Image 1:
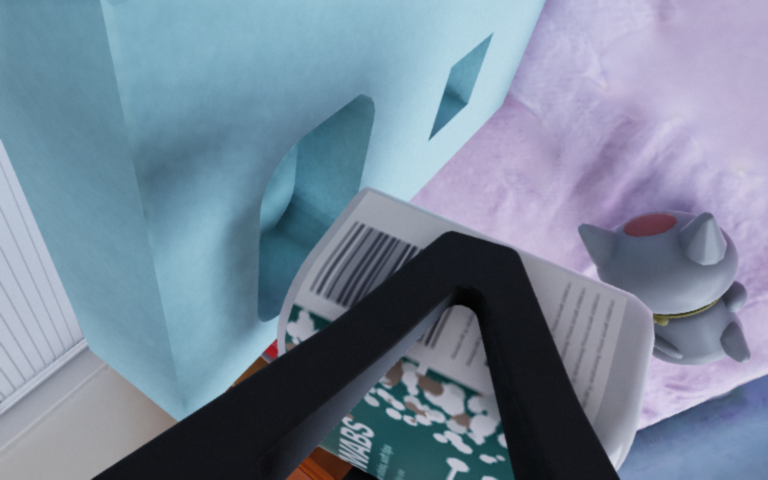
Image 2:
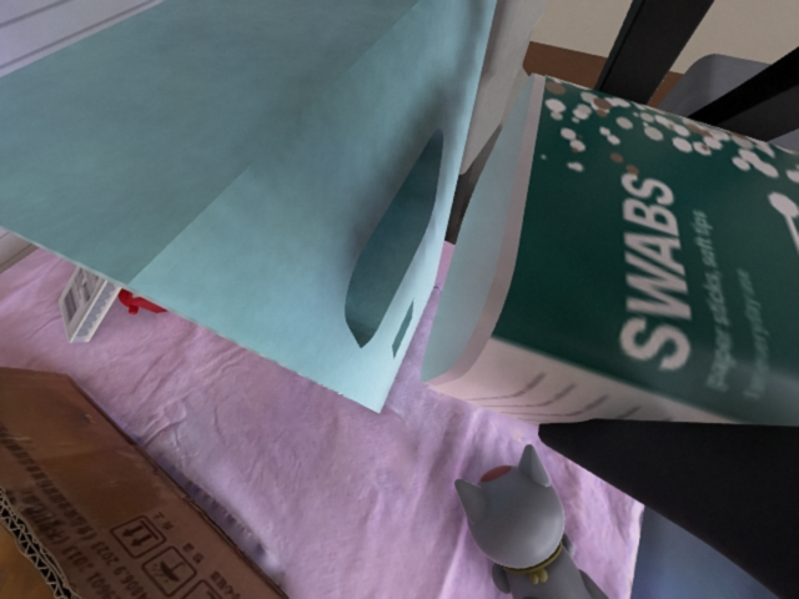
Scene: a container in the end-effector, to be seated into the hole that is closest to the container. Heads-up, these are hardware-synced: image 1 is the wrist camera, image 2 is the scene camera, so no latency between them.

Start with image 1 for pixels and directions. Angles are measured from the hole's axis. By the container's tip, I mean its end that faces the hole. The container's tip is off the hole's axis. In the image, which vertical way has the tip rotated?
Down
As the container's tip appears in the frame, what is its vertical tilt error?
Tip tilted down
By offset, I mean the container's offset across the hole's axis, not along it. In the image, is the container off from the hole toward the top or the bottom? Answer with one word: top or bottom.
bottom
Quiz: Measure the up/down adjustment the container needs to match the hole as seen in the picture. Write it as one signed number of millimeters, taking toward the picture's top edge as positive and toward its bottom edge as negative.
+17 mm
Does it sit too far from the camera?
No.
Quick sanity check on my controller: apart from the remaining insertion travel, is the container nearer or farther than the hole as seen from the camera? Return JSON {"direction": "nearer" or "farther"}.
{"direction": "nearer"}
